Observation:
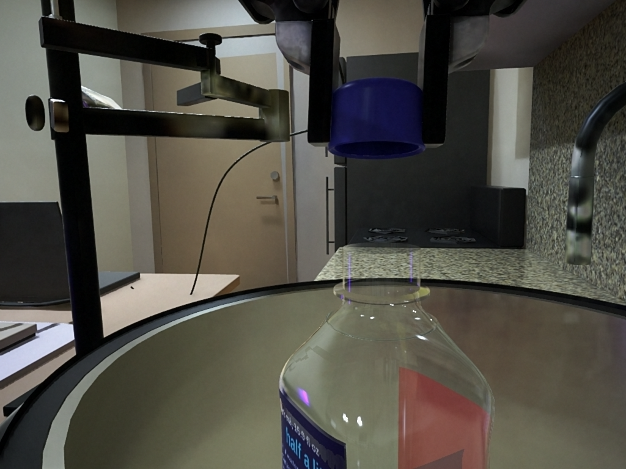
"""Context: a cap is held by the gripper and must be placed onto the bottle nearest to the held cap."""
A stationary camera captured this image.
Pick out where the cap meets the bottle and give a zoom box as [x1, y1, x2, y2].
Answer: [260, 30, 510, 280]
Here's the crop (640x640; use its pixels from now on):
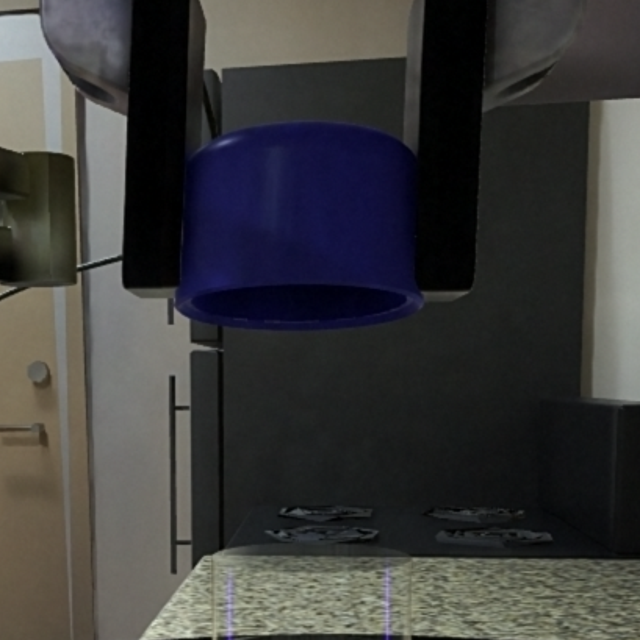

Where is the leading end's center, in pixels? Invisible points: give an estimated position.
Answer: (297, 309)

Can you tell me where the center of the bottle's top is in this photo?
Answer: (310, 556)

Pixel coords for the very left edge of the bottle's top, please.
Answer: (210, 555)

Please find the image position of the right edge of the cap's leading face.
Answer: (423, 308)

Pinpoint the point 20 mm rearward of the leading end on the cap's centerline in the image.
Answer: (299, 153)

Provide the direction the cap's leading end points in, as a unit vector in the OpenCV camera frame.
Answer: [-0.02, 1.00, -0.01]

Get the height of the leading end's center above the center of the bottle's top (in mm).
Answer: 31.5 mm

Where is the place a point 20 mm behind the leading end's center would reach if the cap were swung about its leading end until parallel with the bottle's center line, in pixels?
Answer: (297, 147)

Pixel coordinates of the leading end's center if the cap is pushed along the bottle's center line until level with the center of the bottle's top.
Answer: (296, 554)

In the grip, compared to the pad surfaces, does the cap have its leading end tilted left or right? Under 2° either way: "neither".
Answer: neither

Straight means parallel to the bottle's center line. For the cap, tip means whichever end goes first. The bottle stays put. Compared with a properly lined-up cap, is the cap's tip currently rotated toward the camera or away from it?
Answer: The tip is rotated 8° toward the camera.

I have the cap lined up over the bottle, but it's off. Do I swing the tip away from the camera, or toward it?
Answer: Away from the camera.

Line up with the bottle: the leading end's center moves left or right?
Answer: right

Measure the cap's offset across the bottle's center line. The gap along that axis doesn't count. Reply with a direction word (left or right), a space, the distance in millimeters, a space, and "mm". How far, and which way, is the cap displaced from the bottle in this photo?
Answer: left 1.8 mm
